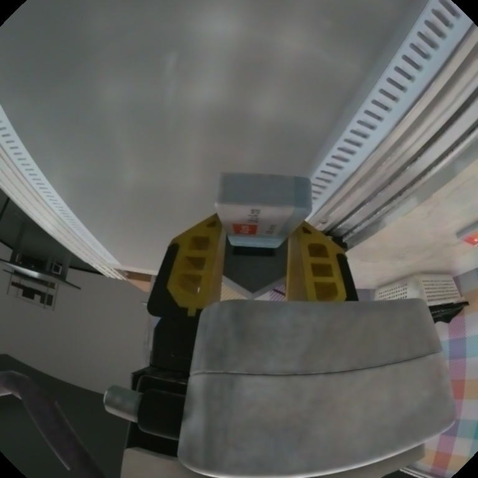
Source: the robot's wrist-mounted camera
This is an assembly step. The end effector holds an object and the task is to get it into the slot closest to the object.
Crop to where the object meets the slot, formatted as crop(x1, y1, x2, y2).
crop(190, 60, 420, 290)
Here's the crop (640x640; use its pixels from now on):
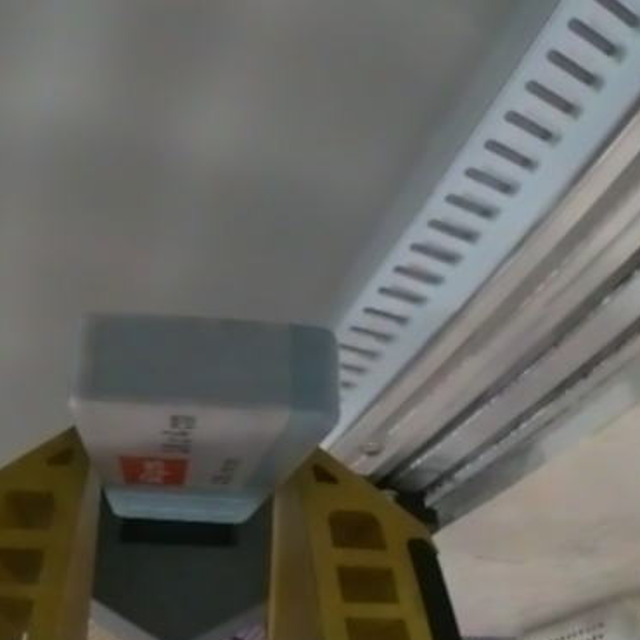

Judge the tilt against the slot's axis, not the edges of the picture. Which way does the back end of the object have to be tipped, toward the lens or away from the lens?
Away from the lens

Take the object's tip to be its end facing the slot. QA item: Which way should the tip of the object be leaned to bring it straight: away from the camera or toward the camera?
The tip should be leaned 14.0° toward the camera.
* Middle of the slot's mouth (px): (178, 523)
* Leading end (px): (180, 496)
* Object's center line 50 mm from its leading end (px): (189, 453)
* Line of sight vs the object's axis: 10.6°
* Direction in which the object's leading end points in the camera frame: [0.03, 0.18, 0.98]
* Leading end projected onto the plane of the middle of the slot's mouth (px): (177, 522)
